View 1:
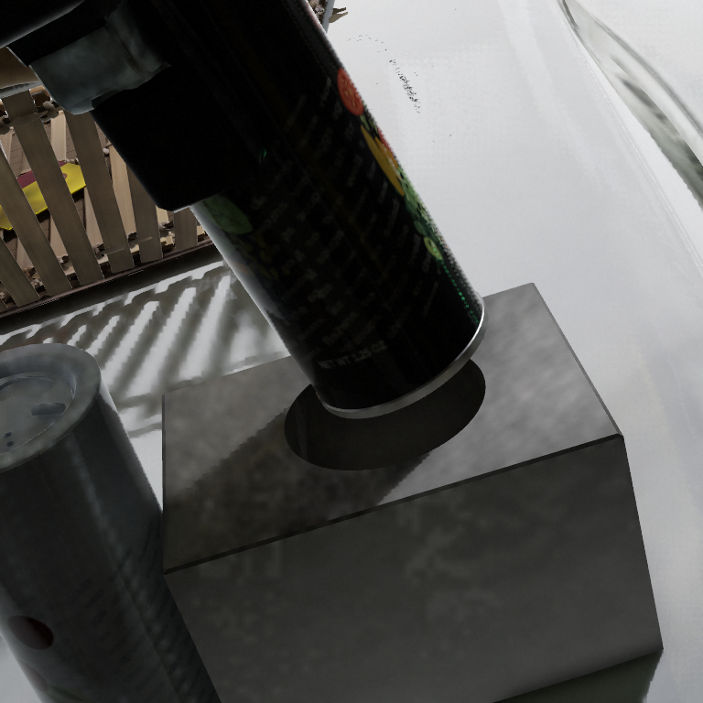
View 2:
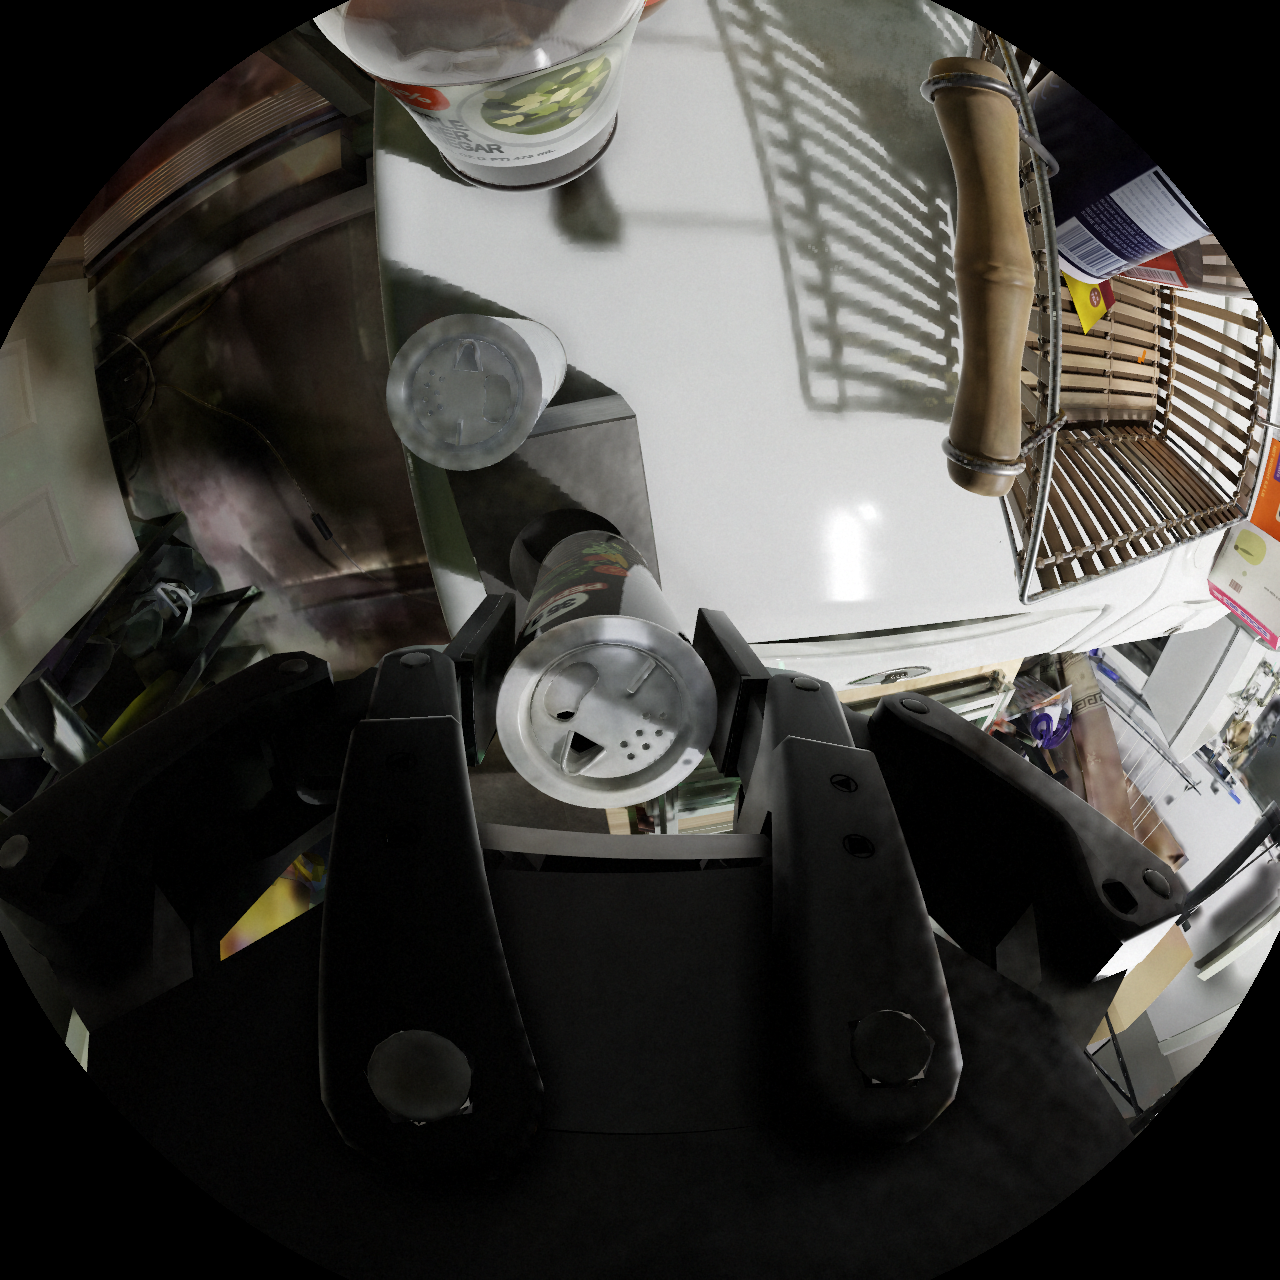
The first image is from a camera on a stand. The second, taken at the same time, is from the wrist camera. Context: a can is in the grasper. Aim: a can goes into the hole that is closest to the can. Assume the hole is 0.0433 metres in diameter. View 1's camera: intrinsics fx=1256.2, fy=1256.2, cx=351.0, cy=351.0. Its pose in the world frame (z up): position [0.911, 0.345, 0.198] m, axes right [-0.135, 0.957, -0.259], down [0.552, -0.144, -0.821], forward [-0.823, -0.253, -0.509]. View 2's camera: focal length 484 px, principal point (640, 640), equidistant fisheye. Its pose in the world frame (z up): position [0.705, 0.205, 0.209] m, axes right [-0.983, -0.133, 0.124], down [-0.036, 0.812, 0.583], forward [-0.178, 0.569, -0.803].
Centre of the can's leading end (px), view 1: (403, 353)
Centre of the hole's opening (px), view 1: (383, 404)
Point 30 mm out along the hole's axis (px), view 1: (346, 282)
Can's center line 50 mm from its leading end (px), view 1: (281, 161)
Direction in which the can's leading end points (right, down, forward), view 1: [0.49, 0.74, 0.46]
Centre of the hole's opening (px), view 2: (569, 565)
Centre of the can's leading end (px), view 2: (594, 586)
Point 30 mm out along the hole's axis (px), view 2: (569, 610)
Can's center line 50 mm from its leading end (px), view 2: (599, 638)
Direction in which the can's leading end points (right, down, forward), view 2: [-0.11, -0.37, 0.92]
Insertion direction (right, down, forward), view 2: [-0.12, -0.58, 0.80]
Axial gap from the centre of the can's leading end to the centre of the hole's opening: 6.1 mm
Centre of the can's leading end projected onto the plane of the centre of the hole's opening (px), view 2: (593, 578)
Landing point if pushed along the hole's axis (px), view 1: (409, 376)
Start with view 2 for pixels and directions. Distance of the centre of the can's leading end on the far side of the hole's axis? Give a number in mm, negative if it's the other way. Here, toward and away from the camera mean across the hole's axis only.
5.8
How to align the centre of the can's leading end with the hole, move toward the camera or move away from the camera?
Toward
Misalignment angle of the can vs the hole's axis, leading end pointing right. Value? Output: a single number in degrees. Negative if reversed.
0.6
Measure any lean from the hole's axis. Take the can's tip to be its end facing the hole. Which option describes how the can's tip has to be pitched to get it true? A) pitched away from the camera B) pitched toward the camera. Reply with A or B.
B
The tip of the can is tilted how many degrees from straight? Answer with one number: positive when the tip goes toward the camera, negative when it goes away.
-14.2°
